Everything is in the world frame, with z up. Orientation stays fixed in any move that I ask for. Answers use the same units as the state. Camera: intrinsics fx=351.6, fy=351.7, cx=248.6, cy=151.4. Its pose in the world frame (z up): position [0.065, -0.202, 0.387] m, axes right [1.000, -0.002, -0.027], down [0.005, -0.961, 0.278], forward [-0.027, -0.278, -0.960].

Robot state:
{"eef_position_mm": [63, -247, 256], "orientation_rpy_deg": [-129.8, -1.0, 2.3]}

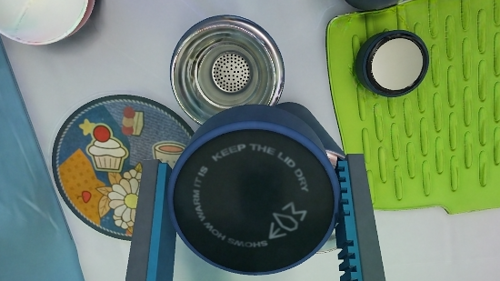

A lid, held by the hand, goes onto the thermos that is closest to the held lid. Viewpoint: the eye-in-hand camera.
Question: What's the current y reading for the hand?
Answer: -247
